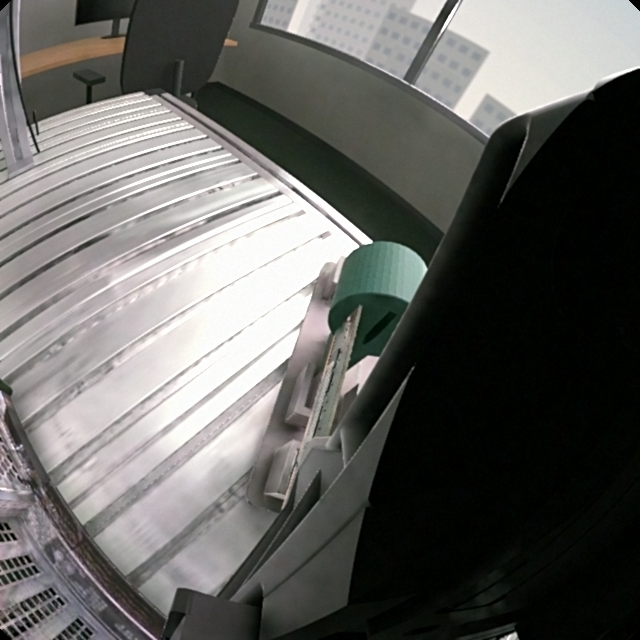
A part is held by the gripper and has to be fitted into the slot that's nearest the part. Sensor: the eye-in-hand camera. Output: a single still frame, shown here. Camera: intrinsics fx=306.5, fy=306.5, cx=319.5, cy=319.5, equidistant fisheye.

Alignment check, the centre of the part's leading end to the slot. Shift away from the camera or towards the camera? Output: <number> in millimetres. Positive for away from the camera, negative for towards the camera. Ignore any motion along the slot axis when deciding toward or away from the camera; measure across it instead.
6.4
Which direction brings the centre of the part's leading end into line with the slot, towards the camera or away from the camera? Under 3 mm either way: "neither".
Away
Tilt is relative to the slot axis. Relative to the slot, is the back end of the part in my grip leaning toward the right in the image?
No
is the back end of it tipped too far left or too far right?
left
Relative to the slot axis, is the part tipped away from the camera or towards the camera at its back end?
Away
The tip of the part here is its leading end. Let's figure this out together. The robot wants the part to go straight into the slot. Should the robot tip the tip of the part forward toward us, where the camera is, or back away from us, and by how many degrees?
Back away from us, 6 degrees.
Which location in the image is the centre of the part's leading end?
(347, 319)
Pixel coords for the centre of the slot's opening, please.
(377, 329)
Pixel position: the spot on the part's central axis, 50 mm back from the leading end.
(321, 414)
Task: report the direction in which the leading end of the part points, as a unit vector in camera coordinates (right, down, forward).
[0.27, -0.81, 0.52]
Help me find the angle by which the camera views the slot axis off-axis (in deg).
52 deg
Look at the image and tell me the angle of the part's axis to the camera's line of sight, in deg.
57 deg
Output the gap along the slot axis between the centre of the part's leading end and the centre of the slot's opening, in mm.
2.4 mm
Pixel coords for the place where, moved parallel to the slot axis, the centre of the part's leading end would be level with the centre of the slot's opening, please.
(348, 316)
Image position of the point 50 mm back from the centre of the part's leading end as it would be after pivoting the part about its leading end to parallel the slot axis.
(325, 411)
